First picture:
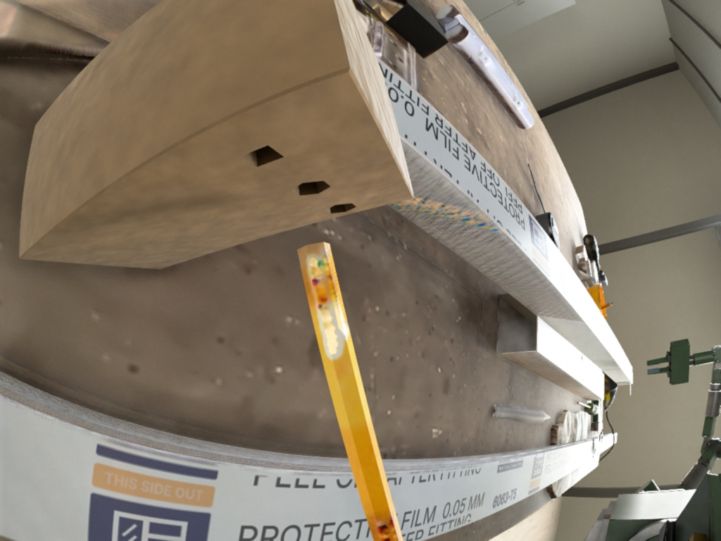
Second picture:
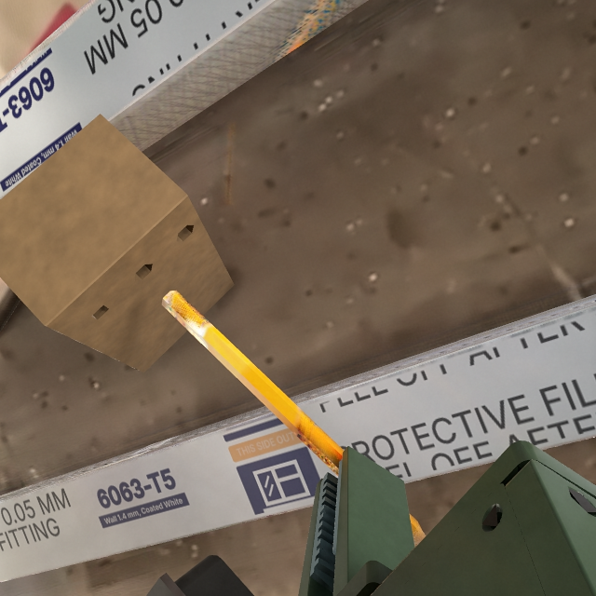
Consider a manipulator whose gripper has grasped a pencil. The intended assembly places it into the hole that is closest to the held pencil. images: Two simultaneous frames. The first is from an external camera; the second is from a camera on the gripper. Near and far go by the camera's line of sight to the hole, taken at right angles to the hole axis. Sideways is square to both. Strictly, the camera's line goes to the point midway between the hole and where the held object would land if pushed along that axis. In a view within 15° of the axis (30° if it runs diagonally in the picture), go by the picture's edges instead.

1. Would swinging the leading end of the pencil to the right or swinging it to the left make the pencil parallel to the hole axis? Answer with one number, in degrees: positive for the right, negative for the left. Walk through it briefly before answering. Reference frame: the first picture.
Leading end at (313, 246)
50 mm back along its center line: (360, 441)
If it were straight, that would be at (350, 443)
The difference has a component of 10.4 px to the right
At about 4.0 px/mm, that's 10.4 / 4.0 = 2.6 mm
Its tail end leans asin(2.6 / 50) = 3° that way, so its leading end points to the left
Answer: 3
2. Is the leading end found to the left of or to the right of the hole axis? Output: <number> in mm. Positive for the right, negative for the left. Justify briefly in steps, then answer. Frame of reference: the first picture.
Leading end at (313, 246), hole at (311, 188)
Gap along the axis ≈ 14.8 mm
Pushed straight in, it lands at (304, 190)
Its miss has a component of 6.4 px to the left
Scale that way ≈ 3.96 px/mm
Offset = 6.4 / 3.96 = 1.6 mm
Answer: -1.6
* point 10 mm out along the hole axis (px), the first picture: (316, 226)
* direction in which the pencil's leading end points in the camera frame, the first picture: [-0.23, -0.97, 0.10]
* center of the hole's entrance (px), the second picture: (143, 272)
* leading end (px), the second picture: (168, 297)
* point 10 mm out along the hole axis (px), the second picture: (159, 288)
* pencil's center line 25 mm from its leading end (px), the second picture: (211, 338)
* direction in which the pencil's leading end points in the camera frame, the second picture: [-0.72, -0.64, 0.26]
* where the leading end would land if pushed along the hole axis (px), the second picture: (144, 273)
